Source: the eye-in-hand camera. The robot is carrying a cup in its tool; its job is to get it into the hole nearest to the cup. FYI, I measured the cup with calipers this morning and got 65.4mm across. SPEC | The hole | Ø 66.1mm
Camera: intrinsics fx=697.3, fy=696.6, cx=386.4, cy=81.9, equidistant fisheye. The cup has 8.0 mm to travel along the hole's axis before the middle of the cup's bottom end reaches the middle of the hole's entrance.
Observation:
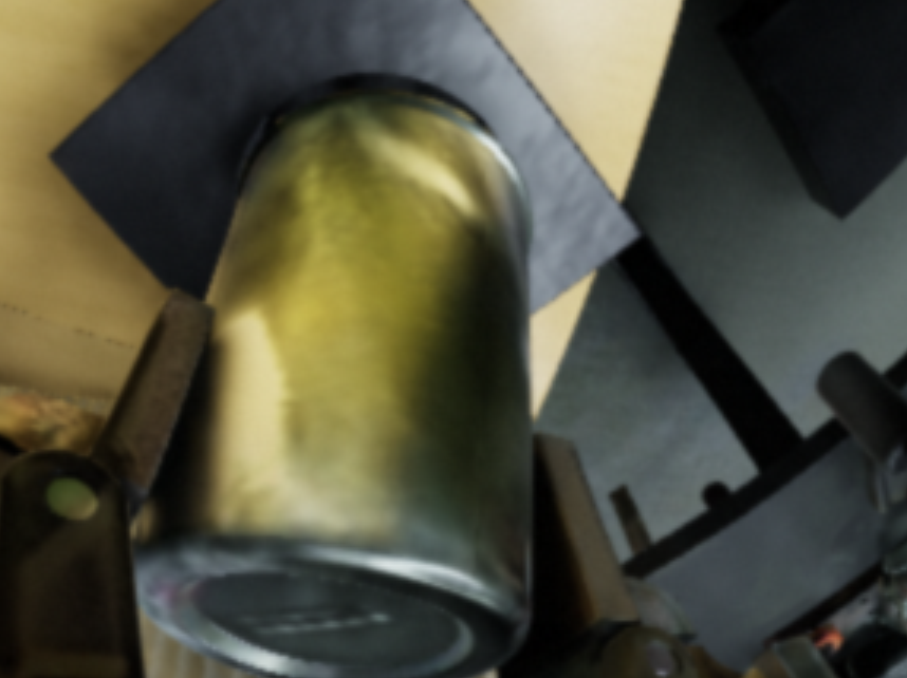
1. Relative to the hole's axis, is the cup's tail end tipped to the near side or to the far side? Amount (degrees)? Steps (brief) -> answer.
Leading end at (383, 226)
50 mm back along its center line: (358, 398)
If it were straight, that would be at (383, 357)
The difference has a component of 44.7 px to the far side
At about 5.05 px/mm, that's 44.7 / 5.05 = 8.9 mm
Its tail end leans asin(8.9 / 50) = 10° that way, so its leading end points to the near side
So: Far side, 10°
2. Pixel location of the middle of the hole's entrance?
(376, 213)
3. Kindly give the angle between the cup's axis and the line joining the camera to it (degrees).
34°
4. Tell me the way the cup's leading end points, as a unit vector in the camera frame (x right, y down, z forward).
[0.07, -0.38, 0.92]
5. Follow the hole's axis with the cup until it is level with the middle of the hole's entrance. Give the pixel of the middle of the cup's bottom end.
(383, 212)
